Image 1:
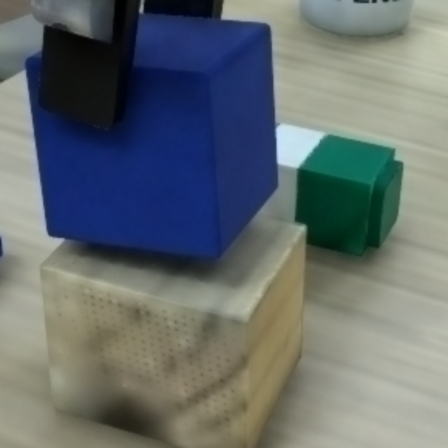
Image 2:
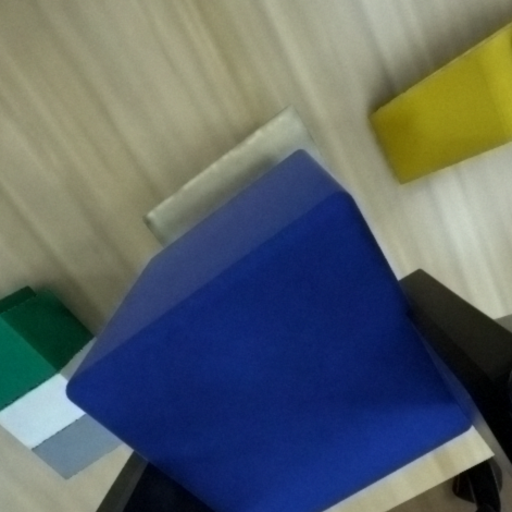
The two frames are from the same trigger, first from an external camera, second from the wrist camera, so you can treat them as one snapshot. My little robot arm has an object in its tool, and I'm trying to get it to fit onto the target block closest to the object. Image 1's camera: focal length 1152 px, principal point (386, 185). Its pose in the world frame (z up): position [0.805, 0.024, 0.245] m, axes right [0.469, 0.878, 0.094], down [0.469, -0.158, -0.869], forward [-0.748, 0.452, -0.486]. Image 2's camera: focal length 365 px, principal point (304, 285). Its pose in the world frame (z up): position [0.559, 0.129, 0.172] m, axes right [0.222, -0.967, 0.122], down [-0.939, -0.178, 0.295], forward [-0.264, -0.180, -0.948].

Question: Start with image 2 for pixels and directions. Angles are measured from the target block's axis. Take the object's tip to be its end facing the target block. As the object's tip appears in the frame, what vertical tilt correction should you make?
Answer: Tip tilted down

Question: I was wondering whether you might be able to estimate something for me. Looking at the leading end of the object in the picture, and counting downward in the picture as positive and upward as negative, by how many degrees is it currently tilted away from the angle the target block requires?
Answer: -8°

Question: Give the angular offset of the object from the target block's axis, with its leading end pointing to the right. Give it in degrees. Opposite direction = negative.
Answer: 0

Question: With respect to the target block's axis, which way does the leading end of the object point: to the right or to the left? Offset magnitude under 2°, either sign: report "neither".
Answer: neither

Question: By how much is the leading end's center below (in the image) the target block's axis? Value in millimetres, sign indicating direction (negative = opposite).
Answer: 7

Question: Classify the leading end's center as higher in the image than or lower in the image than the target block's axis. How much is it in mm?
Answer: lower, 7 mm

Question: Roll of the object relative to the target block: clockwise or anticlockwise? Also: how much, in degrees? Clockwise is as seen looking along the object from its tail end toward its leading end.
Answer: 0°
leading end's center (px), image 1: (168, 213)
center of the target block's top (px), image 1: (180, 243)
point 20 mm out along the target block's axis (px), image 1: (180, 183)
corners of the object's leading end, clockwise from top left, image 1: (37, 239), (126, 171), (287, 190), (218, 264)
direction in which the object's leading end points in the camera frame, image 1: [0.00, 0.92, 0.40]
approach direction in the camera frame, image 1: [-0.09, 0.87, 0.49]
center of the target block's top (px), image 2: (275, 252)
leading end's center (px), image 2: (276, 279)
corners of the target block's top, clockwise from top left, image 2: (131, 210), (293, 100), (399, 289), (261, 375)
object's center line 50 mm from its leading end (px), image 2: (294, 402)
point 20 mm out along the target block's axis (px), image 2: (279, 269)
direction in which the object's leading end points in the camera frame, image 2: [-0.13, -0.43, 0.90]
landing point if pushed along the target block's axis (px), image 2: (275, 273)
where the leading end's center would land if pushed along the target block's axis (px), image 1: (168, 233)

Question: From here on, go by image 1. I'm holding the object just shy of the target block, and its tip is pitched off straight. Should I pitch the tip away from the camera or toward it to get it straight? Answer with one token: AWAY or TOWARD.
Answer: AWAY
